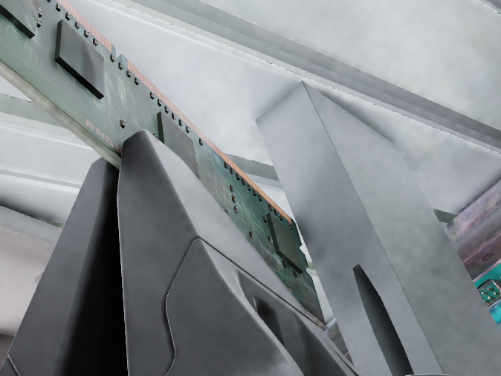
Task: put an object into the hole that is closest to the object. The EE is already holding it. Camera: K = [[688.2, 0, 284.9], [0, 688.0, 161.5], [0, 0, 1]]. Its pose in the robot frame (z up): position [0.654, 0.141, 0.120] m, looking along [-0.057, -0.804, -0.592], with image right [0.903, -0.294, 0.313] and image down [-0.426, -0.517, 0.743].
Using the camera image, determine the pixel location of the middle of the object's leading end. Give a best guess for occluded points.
(308, 273)

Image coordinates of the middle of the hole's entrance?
(384, 331)

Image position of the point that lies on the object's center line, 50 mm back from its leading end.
(161, 143)

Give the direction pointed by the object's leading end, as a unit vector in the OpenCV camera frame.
[0.53, 0.56, 0.64]

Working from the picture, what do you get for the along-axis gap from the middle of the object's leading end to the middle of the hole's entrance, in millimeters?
3.4 mm

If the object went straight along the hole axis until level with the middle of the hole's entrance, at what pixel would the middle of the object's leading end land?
(316, 276)

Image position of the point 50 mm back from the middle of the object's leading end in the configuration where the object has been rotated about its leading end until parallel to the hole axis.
(134, 212)

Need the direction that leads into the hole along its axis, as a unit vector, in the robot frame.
[0.37, -0.93, 0.00]

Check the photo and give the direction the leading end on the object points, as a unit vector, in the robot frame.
[0.21, -0.96, 0.20]

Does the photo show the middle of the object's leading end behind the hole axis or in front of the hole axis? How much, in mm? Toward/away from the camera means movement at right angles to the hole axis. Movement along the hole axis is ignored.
behind, 20.6 mm

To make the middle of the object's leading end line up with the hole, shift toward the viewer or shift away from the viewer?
toward

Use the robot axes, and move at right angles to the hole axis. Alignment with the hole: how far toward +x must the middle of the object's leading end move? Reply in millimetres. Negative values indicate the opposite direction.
8.9

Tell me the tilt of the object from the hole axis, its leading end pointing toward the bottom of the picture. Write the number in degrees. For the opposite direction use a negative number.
15

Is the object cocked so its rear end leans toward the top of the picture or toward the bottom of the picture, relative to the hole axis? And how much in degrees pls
up, 15°

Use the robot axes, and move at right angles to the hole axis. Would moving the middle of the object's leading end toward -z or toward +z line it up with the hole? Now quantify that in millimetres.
+z, 19.5 mm

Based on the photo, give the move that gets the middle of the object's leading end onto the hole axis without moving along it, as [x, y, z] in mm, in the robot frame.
[8.9, 3.6, 19.5]
